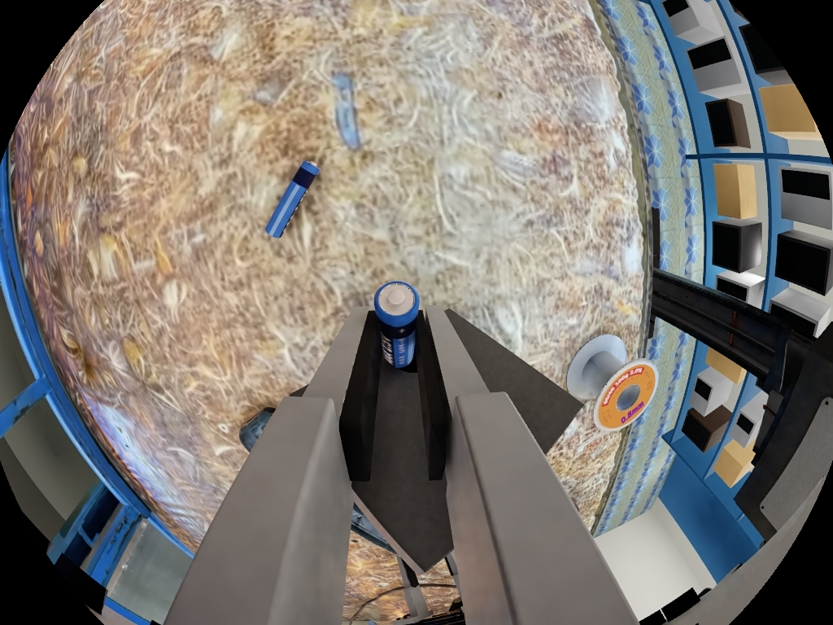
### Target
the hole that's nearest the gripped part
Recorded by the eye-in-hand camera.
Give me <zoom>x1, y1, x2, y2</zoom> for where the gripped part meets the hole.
<zoom>300, 240, 460, 400</zoom>
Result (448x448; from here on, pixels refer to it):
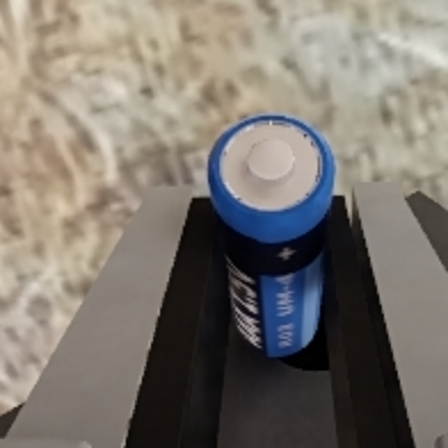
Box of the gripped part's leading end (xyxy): [235, 280, 318, 358]
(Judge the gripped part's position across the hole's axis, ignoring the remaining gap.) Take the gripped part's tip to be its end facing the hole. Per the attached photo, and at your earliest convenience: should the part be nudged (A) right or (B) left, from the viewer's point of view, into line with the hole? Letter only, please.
A
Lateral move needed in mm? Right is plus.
4.8 mm
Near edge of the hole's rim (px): [315, 371]
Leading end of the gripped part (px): [276, 318]
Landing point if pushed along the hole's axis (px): [277, 331]
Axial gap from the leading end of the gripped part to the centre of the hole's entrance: 2.3 mm
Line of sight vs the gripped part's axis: 17°
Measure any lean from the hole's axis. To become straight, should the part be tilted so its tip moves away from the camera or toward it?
It should be tilted so its tip moves toward the camera.
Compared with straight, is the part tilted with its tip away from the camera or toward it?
It's tilted with its tip away from the camera.
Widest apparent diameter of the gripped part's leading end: 83 px
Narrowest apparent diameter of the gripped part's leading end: 78 px
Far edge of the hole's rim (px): [314, 294]
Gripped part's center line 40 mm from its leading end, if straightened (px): [276, 28]
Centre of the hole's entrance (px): [315, 331]
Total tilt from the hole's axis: 26°
